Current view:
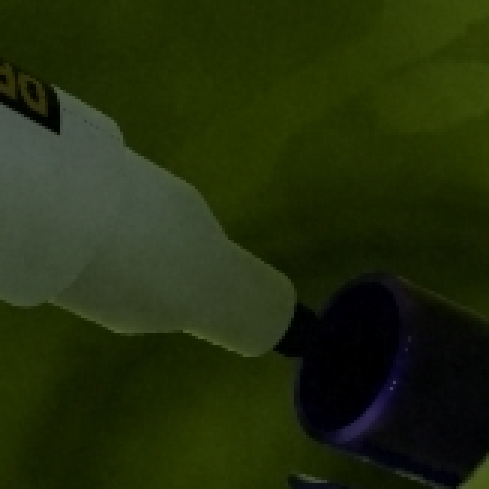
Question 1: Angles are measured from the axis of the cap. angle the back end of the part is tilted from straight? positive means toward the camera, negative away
+8°
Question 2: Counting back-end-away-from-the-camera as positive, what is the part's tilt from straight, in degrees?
-8 degrees
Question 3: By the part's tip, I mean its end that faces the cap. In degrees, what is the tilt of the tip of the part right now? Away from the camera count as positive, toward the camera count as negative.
+8°
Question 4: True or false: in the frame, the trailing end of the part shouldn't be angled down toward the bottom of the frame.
False
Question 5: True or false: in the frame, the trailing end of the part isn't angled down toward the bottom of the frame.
True
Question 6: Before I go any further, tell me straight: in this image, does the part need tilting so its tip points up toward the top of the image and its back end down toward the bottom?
Yes
